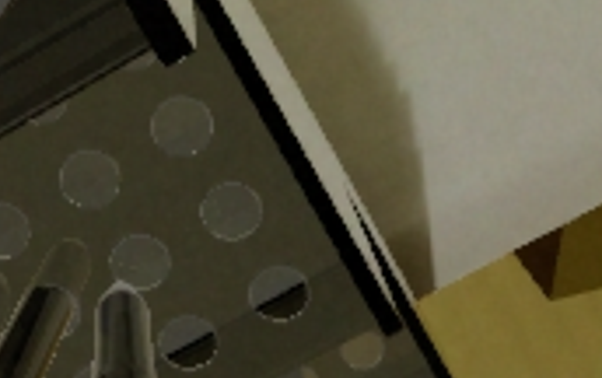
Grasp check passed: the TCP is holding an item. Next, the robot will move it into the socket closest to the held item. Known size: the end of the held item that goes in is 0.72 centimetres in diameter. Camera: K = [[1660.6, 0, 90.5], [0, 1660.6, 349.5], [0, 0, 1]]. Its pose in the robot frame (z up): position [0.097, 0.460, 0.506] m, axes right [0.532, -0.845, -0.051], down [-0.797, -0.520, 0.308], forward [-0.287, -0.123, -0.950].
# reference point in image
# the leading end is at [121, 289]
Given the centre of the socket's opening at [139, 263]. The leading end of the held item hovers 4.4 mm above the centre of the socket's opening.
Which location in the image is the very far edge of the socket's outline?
[136, 290]
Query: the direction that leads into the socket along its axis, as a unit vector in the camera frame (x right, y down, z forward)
[0.05, -0.31, 0.95]
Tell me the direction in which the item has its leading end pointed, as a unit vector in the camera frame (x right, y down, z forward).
[0.01, -0.36, 0.93]
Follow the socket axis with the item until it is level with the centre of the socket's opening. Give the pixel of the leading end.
[122, 282]
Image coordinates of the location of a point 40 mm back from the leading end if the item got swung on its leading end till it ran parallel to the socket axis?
[113, 353]
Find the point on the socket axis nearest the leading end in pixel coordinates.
[139, 269]
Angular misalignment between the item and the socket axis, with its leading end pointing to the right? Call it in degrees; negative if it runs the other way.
-3
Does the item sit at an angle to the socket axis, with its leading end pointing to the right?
No
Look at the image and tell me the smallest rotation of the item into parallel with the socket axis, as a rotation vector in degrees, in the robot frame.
[-4, 1, 0]
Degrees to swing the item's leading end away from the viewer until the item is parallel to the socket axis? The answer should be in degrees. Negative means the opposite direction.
3
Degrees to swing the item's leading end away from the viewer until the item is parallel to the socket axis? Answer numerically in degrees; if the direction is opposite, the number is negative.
3
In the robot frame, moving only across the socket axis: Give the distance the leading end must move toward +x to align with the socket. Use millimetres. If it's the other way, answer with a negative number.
5.2
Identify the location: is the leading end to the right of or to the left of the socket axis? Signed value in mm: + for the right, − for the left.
-3.0
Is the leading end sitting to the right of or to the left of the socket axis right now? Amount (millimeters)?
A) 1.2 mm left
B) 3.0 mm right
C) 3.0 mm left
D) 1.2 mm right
C
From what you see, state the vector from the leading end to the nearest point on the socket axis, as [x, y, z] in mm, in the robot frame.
[5.2, -0.8, 0.0]
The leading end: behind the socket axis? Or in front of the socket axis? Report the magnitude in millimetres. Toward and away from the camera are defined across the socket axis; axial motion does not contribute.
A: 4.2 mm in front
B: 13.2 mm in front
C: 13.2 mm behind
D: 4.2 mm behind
D
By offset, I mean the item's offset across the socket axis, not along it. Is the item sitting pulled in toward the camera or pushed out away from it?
Pushed out away from the camera, 4.2 mm.
